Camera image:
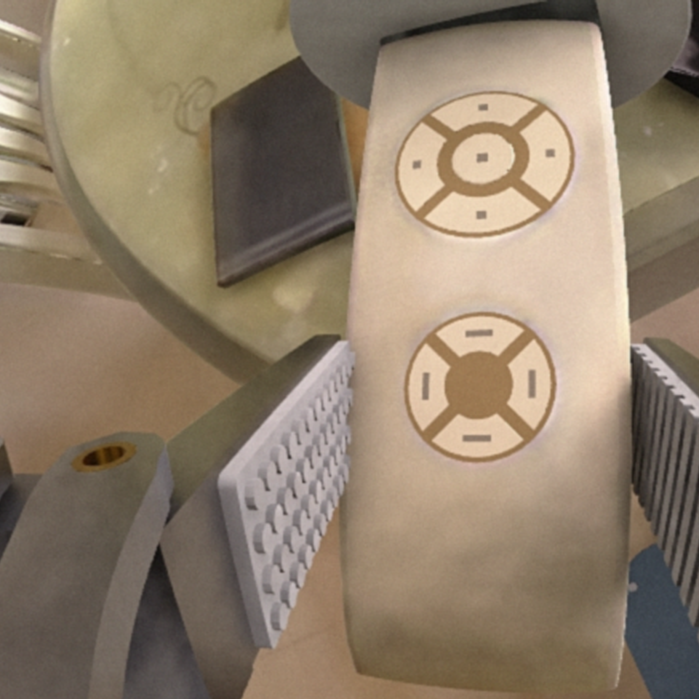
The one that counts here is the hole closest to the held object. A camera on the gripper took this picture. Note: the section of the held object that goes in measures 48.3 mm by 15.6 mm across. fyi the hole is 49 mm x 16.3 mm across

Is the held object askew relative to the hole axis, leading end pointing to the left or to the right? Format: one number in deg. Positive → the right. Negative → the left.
+1
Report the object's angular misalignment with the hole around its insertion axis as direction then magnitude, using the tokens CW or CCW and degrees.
CW 7
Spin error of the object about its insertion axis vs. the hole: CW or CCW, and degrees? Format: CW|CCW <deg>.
CW 7
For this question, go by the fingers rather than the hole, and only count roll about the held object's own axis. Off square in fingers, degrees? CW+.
-10°
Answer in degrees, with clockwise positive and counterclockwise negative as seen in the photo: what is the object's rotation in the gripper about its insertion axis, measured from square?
-10°
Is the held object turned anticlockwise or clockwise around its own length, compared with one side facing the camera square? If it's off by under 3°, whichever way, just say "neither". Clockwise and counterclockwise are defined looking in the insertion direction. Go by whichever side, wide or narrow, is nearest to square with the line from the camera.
Anticlockwise
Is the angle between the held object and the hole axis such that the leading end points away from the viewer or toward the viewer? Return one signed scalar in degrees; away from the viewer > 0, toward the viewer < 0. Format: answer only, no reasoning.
+2
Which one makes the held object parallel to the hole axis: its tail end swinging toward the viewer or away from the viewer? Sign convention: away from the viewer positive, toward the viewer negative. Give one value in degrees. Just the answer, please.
+2
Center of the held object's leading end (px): [490, 41]
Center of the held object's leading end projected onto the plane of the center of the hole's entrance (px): [490, 34]
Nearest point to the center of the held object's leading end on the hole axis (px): [491, 41]
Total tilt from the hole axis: 2°
